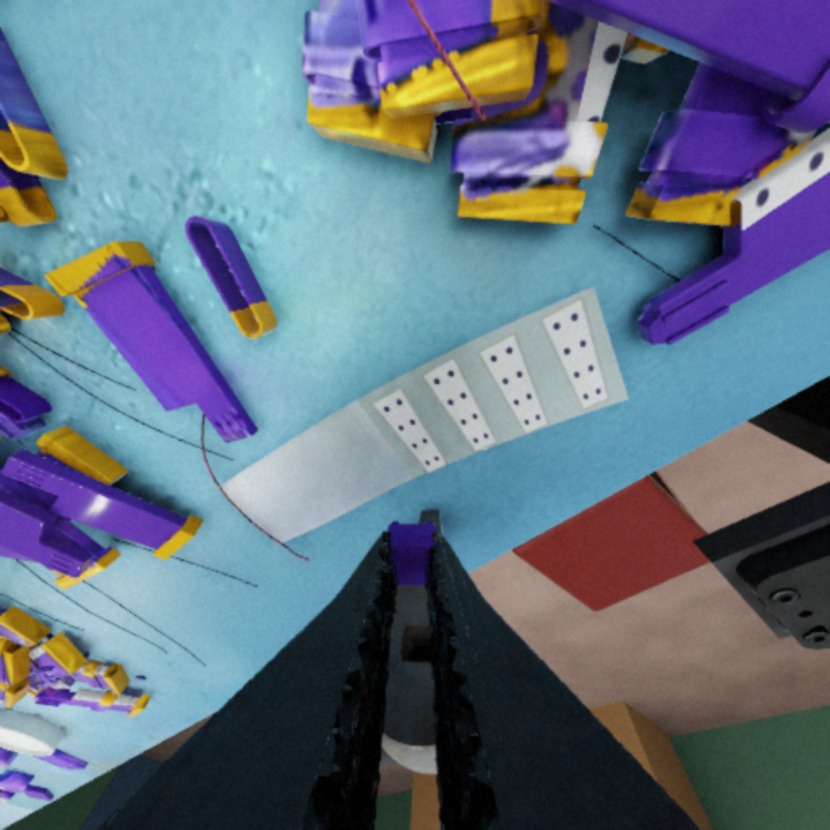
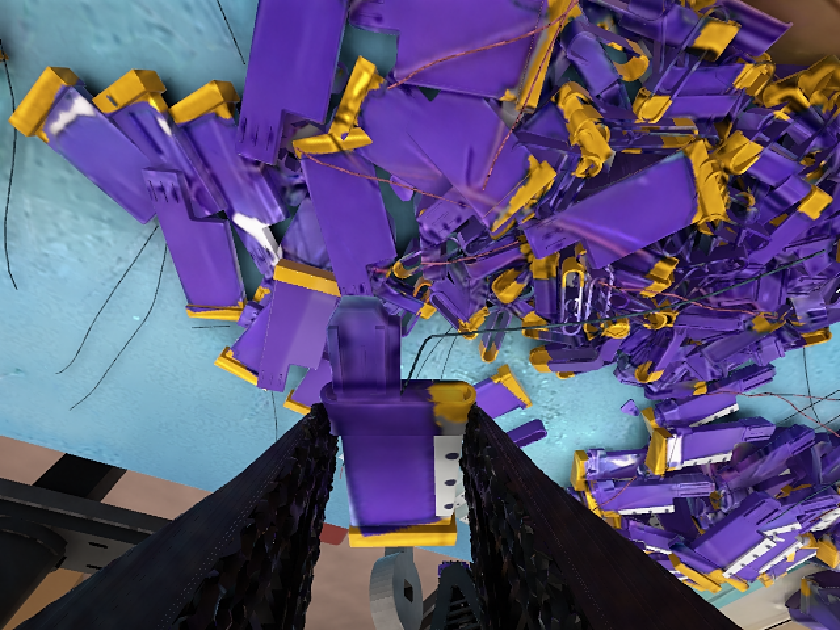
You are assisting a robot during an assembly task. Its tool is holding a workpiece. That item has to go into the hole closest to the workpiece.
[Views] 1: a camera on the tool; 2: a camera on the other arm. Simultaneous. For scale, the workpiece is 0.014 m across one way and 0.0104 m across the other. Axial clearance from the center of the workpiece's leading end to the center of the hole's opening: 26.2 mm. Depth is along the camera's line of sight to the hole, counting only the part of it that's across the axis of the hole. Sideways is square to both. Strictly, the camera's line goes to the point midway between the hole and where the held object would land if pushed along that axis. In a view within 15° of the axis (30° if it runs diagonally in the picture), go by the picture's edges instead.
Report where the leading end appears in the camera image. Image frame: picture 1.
(411, 574)

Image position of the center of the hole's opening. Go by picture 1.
(422, 642)

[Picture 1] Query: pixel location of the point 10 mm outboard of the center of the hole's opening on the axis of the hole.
(418, 626)

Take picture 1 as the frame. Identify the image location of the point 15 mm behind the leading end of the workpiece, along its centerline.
(411, 550)

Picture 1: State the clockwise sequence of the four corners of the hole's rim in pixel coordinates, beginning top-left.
(403, 625), (444, 624), (444, 662), (399, 661)

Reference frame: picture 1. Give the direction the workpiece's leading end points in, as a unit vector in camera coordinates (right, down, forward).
[0.00, 0.80, 0.59]

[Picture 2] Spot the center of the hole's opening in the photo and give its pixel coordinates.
(408, 591)

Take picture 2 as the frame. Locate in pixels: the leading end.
(439, 572)

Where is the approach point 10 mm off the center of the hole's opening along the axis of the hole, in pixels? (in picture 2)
(420, 588)

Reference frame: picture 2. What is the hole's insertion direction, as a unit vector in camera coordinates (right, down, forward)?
[-0.90, 0.39, 0.21]

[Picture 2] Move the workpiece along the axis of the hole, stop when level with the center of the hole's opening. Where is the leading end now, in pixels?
(408, 580)

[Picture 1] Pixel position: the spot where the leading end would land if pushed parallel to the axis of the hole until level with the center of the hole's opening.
(424, 620)

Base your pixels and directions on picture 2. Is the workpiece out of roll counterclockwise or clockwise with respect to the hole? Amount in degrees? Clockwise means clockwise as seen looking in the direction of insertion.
3° counterclockwise

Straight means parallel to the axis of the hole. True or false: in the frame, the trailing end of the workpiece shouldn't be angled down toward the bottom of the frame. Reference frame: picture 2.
True

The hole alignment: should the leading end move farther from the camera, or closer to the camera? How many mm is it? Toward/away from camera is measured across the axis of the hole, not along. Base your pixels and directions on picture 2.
3.3 mm closer

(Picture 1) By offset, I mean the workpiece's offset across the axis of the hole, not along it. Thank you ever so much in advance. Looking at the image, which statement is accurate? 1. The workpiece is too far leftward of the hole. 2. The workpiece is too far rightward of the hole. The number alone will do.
2

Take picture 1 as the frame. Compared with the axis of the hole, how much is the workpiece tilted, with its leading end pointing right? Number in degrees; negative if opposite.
-7

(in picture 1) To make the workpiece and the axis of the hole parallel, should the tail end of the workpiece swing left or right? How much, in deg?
7° left
